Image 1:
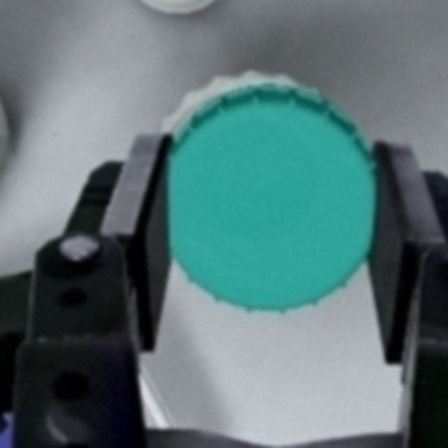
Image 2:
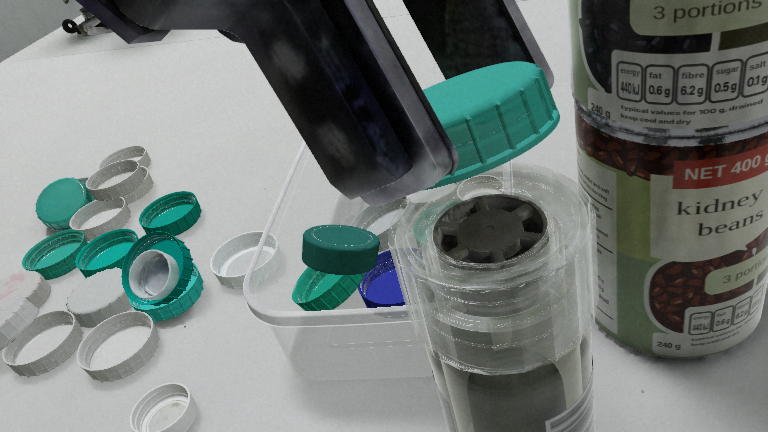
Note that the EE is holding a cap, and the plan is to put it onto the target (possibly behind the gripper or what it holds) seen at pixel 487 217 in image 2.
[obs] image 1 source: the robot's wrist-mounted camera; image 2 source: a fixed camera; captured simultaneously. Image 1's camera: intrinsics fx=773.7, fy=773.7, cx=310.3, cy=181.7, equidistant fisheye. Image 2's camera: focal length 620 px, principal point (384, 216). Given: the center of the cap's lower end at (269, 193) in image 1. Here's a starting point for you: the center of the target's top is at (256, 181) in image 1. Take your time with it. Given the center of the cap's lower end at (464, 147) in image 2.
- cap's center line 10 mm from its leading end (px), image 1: (269, 210)
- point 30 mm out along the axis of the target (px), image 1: (273, 180)
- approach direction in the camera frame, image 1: [-0.17, 0.01, 0.99]
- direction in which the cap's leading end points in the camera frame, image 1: [-0.05, -0.27, 0.96]
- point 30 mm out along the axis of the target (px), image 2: (468, 100)
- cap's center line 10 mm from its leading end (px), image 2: (448, 103)
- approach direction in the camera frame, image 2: [0.22, 0.79, 0.58]
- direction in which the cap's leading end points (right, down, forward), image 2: [0.38, 0.86, 0.33]
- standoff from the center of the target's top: 19.0 mm
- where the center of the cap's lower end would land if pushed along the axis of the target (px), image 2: (476, 217)
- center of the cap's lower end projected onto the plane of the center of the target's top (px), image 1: (259, 193)

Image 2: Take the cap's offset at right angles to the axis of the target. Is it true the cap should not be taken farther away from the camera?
Yes

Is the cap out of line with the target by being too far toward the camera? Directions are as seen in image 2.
No

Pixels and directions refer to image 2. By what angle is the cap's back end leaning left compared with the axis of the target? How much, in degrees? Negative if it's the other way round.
11

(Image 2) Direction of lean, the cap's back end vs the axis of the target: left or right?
left

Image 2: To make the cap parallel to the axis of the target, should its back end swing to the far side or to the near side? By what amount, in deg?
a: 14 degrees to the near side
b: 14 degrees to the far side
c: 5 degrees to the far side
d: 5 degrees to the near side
a

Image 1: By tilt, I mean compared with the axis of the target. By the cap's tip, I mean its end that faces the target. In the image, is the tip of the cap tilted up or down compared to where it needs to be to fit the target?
up
